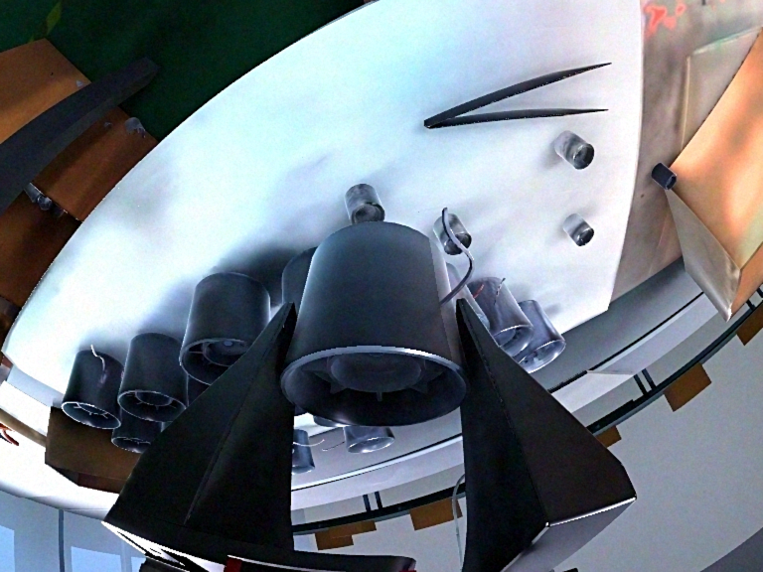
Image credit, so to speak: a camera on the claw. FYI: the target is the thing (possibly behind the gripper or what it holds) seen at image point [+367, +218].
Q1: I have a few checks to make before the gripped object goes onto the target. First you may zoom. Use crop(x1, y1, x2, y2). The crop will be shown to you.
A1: crop(240, 170, 550, 480)
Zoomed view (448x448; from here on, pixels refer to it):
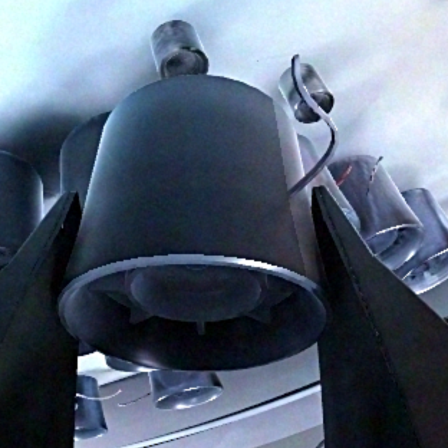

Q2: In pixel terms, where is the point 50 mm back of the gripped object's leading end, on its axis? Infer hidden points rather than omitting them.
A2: [194, 329]

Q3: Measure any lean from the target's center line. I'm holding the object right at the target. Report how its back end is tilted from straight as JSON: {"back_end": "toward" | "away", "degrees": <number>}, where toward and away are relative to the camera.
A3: {"back_end": "toward", "degrees": 3}

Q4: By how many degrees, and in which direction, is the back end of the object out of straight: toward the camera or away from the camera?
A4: 3°, toward the camera

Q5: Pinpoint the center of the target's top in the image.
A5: [184, 69]

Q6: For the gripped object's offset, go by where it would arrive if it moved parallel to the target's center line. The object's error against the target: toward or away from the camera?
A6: Toward

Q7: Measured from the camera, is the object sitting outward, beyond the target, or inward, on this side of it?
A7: Inward

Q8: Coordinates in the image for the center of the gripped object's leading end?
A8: [199, 152]

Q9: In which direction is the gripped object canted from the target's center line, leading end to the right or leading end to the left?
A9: Right

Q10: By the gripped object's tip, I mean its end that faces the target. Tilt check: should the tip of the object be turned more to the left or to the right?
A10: left

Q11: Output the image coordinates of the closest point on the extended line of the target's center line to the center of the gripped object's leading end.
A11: [216, 163]

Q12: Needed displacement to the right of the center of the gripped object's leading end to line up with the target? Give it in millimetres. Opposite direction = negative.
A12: +4

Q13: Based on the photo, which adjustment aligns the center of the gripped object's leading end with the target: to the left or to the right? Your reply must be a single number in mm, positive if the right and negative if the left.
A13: +4

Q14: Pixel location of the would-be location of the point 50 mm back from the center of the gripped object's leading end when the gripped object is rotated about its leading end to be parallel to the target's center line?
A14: [253, 323]

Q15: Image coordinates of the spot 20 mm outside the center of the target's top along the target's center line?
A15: [197, 106]

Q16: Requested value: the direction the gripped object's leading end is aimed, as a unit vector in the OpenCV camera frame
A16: [0.01, -0.74, 0.67]

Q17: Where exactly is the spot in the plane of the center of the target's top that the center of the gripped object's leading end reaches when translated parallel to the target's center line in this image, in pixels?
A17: [169, 59]
